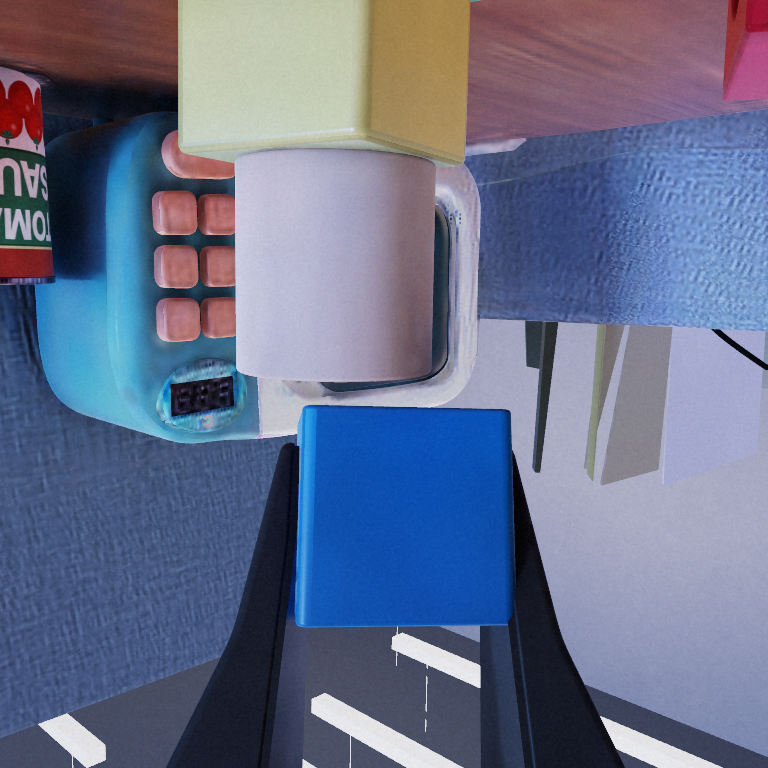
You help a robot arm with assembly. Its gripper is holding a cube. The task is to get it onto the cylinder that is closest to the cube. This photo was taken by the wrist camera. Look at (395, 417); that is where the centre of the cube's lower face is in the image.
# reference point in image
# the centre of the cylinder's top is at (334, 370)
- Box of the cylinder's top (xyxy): [236, 360, 431, 382]
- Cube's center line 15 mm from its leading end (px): (394, 516)
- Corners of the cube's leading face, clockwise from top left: (301, 403), (514, 408), (468, 427), (297, 423)
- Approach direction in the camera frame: [0.02, -0.99, -0.13]
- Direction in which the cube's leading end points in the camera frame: [0.01, -0.99, 0.14]
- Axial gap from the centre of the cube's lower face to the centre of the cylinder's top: 7 mm
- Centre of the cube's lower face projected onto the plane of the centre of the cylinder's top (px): (396, 369)
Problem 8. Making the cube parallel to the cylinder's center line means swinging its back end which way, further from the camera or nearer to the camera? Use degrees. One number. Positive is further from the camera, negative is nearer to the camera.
15
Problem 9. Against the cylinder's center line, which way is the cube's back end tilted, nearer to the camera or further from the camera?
Nearer
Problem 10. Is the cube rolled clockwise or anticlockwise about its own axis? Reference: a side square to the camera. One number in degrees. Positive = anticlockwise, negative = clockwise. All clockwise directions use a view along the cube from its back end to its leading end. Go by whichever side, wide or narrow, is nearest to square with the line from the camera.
-8
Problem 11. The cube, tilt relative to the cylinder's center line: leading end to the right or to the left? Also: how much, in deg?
0°
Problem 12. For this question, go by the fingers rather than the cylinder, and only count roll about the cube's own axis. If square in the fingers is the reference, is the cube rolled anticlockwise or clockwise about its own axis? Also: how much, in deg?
7° clockwise
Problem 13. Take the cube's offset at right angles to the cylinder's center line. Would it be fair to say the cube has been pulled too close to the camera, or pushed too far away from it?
pushed
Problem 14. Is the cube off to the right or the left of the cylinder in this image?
The right
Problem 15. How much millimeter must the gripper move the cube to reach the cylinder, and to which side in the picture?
9 mm to the left
